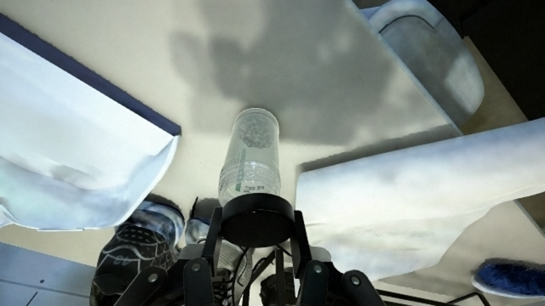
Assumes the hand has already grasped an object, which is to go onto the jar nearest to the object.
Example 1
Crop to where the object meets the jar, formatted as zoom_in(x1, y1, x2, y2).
zoom_in(200, 150, 350, 300)
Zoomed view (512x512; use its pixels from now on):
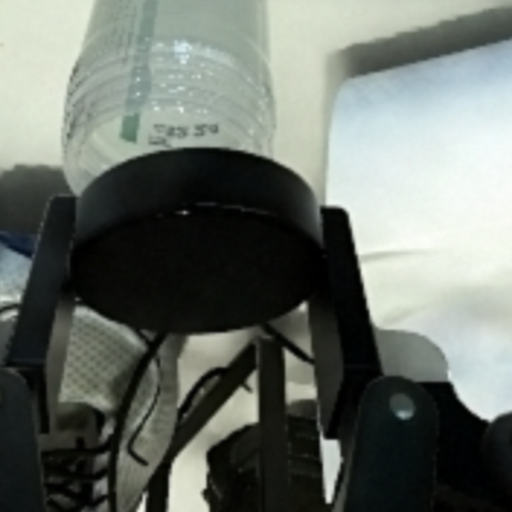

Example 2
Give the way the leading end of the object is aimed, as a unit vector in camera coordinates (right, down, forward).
[-0.05, -0.68, 0.73]

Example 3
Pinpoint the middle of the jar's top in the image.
(164, 175)

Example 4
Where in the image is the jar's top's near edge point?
(169, 103)

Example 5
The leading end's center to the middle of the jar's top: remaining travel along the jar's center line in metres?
0.009 m

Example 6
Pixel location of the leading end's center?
(197, 220)

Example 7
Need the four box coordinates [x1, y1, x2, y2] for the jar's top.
[62, 103, 266, 235]

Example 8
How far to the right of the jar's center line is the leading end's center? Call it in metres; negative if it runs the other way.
+0.008

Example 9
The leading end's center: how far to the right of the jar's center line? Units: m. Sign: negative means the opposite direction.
+0.008

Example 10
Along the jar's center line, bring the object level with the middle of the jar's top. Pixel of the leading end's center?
(199, 186)

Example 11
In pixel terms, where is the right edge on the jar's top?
(266, 182)

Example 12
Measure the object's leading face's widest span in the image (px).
246

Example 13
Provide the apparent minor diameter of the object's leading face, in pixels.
133

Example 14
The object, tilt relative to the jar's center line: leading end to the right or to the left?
left

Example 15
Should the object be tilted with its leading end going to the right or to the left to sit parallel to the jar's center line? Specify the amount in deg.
3° right

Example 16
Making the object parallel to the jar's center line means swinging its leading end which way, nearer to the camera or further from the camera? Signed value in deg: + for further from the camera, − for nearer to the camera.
+4

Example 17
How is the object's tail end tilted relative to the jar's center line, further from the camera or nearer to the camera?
further

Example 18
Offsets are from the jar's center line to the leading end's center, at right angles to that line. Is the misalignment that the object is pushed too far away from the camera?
Yes

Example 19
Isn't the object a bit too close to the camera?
No
